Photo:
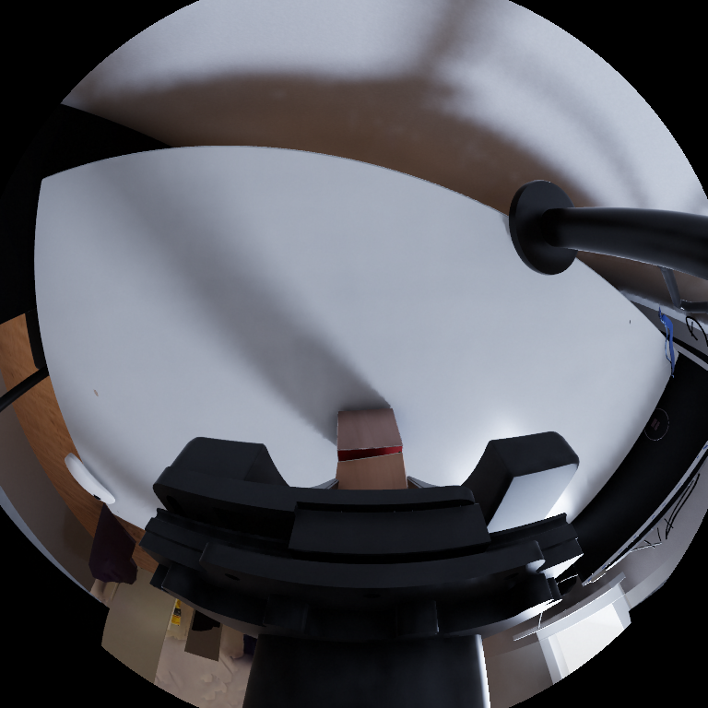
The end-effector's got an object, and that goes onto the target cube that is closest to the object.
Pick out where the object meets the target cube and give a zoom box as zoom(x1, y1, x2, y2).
zoom(290, 410, 440, 560)
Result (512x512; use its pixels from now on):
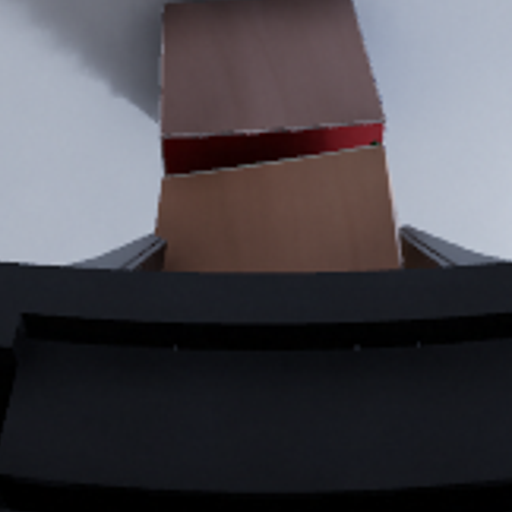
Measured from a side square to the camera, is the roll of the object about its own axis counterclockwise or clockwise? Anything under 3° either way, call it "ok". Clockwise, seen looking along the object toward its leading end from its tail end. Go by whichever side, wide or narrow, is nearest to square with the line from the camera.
Counterclockwise
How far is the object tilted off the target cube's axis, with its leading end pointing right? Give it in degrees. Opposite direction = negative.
+5
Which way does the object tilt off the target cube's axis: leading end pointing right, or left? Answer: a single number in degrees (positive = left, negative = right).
-5
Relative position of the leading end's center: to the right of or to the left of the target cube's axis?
Right
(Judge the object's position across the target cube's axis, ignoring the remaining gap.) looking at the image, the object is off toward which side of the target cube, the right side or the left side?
the right side
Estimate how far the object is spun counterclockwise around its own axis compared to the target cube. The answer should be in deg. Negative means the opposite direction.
+12
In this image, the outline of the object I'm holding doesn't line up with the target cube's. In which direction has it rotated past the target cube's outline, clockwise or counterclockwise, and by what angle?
Counterclockwise, 12°.
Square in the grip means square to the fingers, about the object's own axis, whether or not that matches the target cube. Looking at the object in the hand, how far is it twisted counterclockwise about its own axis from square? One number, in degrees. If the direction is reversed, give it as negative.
+12
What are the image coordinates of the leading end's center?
(292, 228)
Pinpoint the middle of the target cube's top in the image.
(274, 205)
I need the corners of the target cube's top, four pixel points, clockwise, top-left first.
(157, 135), (388, 119), (374, 261), (174, 276)
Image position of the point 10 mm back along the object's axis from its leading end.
(292, 269)
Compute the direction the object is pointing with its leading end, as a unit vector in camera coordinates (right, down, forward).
[0.05, -0.39, 0.92]
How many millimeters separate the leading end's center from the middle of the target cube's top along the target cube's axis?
6.3 mm
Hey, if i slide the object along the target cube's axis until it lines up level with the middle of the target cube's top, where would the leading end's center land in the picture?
(288, 203)
